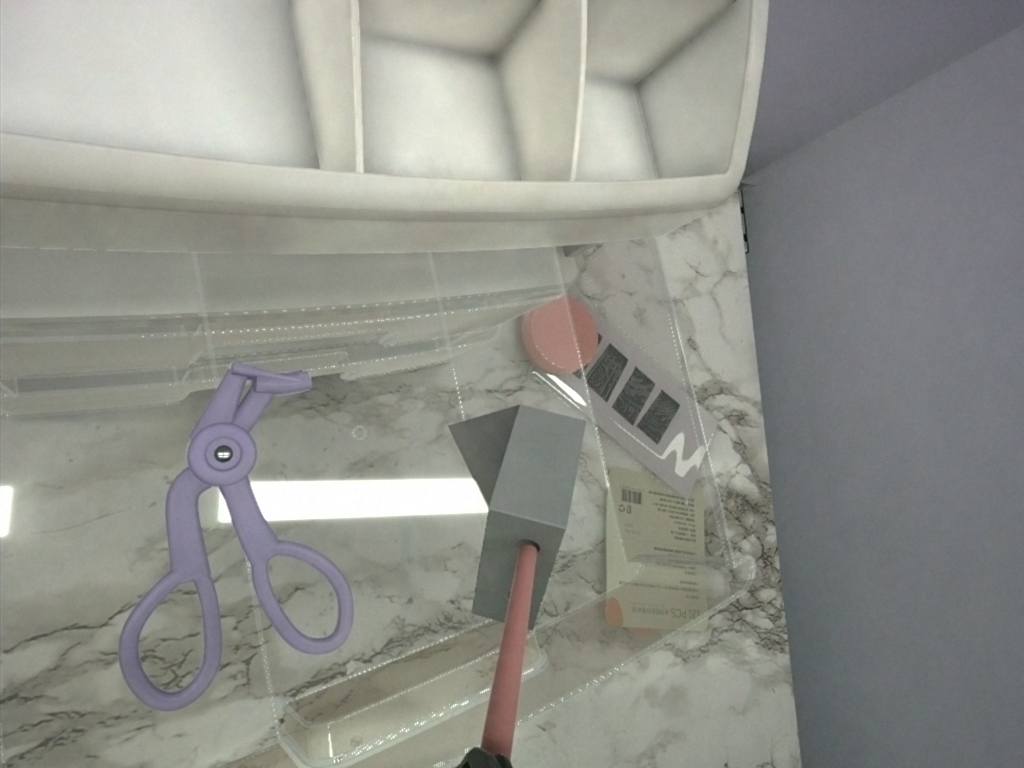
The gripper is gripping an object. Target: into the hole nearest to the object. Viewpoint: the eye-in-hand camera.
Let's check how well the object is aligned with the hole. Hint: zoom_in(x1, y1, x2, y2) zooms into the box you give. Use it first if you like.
zoom_in(420, 520, 610, 710)
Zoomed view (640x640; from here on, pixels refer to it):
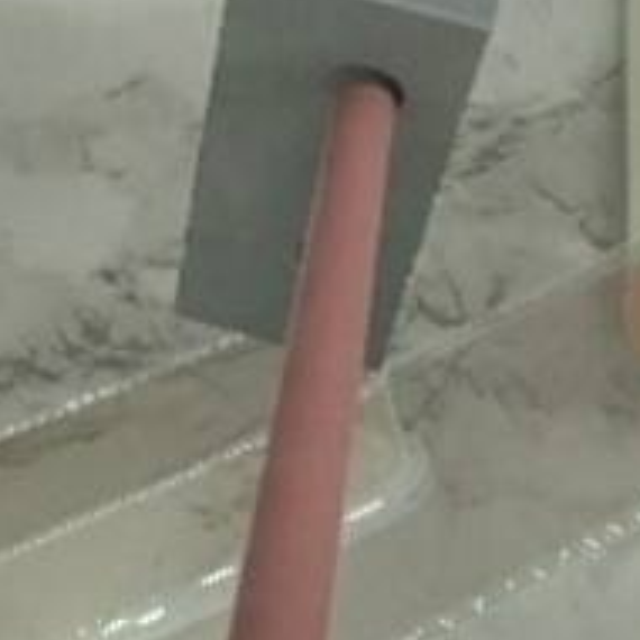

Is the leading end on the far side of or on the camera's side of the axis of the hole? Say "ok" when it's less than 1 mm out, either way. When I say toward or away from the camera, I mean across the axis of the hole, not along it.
Camera's side

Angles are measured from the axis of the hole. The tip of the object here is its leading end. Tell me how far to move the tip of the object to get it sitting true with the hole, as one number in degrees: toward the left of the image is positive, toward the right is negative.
-3°

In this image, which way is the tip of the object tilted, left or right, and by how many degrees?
Left, 3 degrees
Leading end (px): (365, 93)
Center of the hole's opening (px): (364, 89)
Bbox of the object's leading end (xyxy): [337, 76, 394, 110]
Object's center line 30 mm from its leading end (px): (305, 463)
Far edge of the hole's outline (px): (359, 111)
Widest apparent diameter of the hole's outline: 83 px
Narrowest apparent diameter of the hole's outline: 46 px
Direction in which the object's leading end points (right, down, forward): [0.16, -0.66, 0.73]
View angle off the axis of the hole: 57°
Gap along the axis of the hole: 1.3 mm
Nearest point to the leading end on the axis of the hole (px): (360, 103)
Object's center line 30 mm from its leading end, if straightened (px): (281, 458)
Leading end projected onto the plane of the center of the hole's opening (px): (369, 79)
